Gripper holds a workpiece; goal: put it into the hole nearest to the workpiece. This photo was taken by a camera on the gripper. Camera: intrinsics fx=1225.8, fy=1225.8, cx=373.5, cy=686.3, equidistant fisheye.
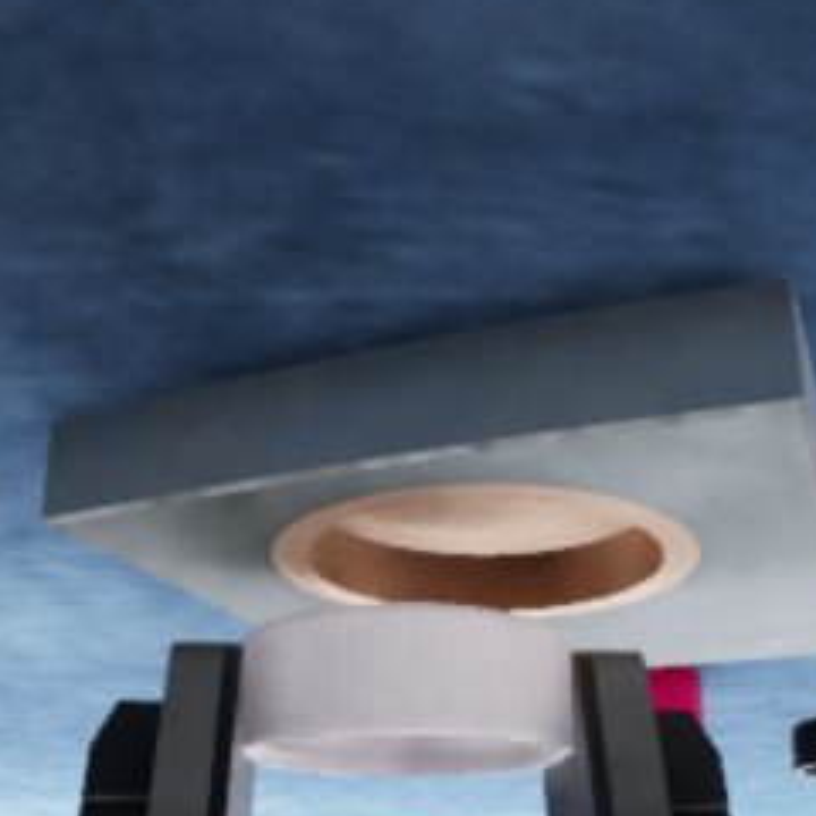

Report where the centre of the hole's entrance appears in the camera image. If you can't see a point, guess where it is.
[485, 563]

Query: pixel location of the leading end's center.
[405, 640]

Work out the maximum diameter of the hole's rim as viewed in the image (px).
358 px

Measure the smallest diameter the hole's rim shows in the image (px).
112 px

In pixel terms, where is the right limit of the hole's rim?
[662, 565]

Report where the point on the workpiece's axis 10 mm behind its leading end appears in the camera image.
[405, 742]

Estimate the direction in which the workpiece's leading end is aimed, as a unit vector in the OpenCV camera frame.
[0.01, -0.98, 0.19]

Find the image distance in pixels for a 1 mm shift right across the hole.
9.8

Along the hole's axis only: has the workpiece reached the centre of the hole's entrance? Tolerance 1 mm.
no

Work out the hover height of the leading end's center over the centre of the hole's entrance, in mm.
9.0 mm

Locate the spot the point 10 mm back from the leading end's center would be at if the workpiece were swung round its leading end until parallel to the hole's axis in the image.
[404, 742]

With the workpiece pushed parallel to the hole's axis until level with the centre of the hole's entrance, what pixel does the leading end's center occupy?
[407, 552]

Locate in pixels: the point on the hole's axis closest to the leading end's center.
[485, 649]

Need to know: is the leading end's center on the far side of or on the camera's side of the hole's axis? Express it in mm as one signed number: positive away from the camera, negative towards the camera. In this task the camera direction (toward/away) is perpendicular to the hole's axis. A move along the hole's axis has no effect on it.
-3.3

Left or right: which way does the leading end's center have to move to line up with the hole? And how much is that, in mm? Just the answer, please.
right, 7.9 mm

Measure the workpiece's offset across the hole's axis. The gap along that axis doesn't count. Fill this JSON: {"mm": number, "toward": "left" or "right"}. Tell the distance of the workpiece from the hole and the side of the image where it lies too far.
{"mm": 7.9, "toward": "left"}

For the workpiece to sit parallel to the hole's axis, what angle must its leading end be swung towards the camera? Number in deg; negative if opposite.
-1.5
